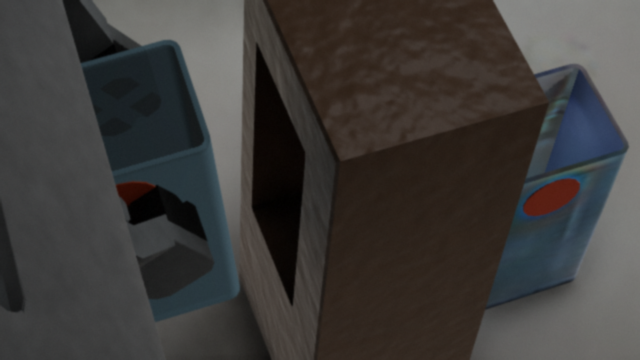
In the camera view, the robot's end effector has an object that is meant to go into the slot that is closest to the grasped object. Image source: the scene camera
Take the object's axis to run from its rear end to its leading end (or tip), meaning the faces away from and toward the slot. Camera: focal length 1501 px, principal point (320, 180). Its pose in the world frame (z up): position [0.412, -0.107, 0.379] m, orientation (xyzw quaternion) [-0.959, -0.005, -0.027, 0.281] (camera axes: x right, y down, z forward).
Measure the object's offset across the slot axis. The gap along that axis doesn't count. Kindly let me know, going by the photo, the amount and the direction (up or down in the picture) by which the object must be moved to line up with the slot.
Down, 5.9 mm
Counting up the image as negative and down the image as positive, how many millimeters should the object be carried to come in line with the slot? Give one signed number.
+5.9 mm
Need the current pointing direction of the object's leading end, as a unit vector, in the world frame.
[0.95, 0.30, 0.10]
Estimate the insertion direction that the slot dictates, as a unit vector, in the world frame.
[0.94, 0.35, 0.00]
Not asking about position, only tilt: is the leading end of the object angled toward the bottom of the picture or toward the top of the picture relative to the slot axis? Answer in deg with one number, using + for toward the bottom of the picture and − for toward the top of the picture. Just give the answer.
-1
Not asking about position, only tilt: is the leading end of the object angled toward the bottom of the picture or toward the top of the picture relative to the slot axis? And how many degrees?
Up, 1°
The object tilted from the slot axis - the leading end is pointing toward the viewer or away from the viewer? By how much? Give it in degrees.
Toward, 7°
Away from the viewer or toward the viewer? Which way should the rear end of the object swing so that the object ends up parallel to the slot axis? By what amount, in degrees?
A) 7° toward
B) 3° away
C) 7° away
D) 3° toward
A
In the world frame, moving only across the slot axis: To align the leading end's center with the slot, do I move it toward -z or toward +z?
-z
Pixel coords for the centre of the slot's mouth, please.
(275, 183)
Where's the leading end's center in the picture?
(212, 175)
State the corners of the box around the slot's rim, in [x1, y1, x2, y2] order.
[251, 41, 305, 309]
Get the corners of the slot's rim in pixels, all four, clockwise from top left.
(256, 41), (305, 153), (293, 309), (251, 207)
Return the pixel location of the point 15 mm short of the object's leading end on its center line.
(148, 193)
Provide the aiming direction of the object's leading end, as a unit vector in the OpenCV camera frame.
[0.95, -0.28, 0.12]
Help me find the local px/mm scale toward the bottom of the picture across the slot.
4.3
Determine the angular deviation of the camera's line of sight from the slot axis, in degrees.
78°
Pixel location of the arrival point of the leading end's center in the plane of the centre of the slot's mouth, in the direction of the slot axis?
(269, 159)
